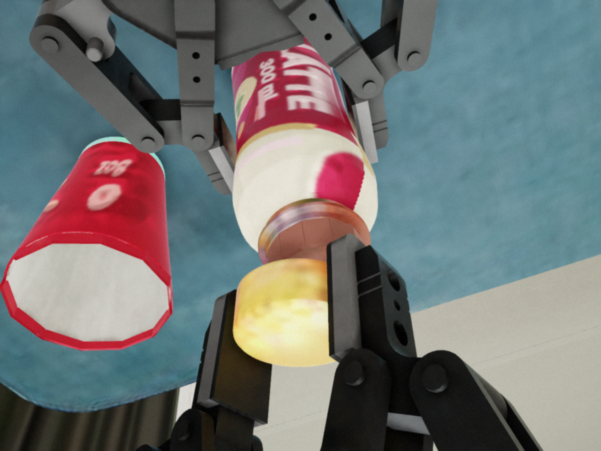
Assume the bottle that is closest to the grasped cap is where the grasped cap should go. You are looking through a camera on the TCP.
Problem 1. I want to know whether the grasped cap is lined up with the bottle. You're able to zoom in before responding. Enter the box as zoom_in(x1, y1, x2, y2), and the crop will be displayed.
zoom_in(160, 130, 420, 390)
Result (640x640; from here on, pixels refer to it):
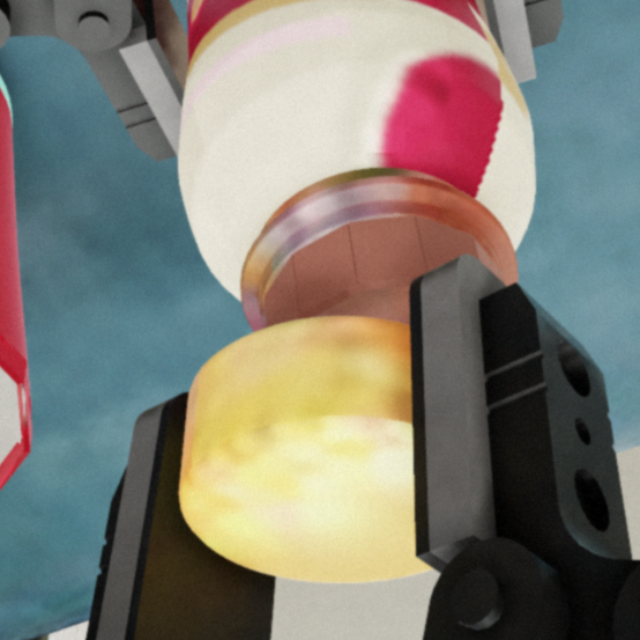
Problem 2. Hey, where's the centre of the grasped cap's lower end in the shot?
(342, 401)
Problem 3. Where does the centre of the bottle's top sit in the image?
(396, 371)
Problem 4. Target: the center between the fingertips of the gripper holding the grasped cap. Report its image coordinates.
(339, 407)
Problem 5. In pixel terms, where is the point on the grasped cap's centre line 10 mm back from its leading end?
(341, 470)
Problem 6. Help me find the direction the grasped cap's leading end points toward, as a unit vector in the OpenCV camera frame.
[0.02, -0.73, 0.68]
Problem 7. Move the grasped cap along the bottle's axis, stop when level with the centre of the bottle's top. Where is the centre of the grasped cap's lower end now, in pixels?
(338, 373)
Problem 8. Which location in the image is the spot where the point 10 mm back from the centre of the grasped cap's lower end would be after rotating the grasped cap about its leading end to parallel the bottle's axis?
(352, 462)
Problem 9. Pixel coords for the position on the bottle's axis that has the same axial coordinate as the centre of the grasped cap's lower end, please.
(401, 399)
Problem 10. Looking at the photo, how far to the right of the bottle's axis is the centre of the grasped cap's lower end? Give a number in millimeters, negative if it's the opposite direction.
-7.4
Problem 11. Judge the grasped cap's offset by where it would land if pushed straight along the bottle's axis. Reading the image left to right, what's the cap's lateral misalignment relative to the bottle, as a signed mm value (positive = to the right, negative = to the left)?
-7.4 mm
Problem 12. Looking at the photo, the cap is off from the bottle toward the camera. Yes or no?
Yes
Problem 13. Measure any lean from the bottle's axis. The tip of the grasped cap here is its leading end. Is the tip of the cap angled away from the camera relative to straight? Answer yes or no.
no
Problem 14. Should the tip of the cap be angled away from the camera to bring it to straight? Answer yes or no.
yes
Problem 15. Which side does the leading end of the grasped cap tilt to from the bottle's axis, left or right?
Right
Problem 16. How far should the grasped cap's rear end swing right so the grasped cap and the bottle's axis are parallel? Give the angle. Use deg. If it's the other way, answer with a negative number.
8
